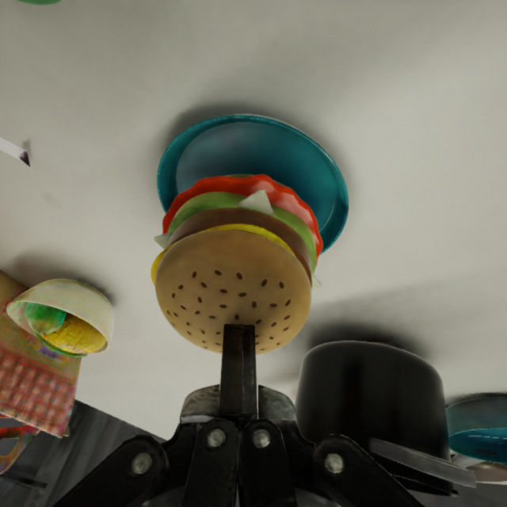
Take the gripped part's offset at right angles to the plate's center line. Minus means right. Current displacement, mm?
-2.2 mm

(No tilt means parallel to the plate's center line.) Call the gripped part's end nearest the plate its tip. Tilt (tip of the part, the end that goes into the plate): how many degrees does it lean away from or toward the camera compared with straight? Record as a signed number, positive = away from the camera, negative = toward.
9°

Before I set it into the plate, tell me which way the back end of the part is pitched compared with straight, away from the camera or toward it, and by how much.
Toward the camera by 9°

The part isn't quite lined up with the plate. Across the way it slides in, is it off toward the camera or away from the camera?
away

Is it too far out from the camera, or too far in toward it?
Too far out from the camera, 10.0 mm.

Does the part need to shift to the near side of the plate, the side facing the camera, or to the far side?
near

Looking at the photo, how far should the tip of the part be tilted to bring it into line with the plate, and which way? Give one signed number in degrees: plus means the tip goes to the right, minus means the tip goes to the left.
3°

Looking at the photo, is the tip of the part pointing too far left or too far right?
It's pointing too far left.

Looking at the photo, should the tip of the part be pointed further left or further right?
It should be pointed further right.
